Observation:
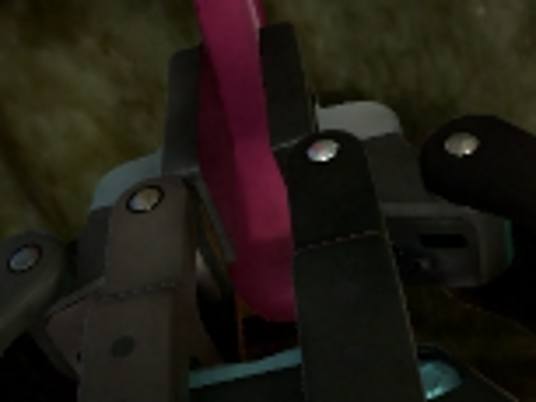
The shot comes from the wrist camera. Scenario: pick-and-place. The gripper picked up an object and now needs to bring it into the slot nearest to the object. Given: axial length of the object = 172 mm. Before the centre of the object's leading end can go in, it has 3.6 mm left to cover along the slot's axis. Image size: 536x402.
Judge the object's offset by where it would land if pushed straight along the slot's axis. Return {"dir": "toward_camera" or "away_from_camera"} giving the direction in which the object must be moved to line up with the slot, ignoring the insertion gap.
{"dir": "away_from_camera"}
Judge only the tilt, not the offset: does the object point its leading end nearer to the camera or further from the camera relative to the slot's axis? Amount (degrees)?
Further, 1 degree
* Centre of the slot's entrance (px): (253, 330)
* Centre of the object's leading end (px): (294, 319)
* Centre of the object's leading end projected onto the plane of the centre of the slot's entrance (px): (297, 332)
